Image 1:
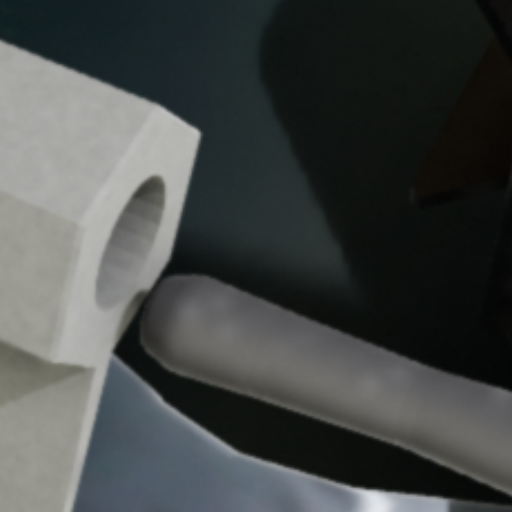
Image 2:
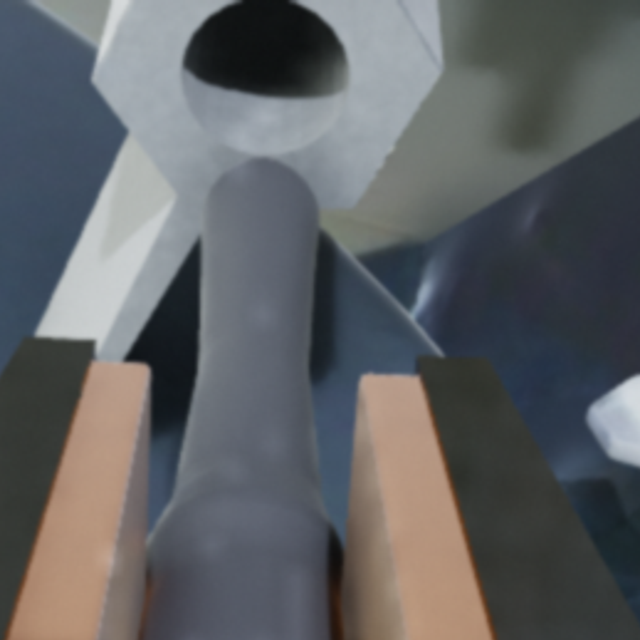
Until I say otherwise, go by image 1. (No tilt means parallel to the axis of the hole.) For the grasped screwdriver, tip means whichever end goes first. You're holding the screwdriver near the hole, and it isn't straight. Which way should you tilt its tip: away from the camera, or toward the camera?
toward
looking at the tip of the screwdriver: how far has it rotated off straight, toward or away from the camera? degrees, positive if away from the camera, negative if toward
+3°
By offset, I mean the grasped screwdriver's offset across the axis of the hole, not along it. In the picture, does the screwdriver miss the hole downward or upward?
It misses downward in the picture.
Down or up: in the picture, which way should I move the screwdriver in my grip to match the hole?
up
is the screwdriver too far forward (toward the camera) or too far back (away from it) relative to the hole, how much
too far back, 7.5 mm
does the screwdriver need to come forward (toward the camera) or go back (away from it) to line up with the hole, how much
forward, 7.5 mm
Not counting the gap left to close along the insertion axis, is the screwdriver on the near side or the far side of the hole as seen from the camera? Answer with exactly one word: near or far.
far
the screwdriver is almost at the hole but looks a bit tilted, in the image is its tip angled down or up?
its tip is angled down.
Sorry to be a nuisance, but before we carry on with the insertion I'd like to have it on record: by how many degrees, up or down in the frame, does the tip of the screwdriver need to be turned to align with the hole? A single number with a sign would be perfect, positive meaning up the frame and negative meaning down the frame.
+3°
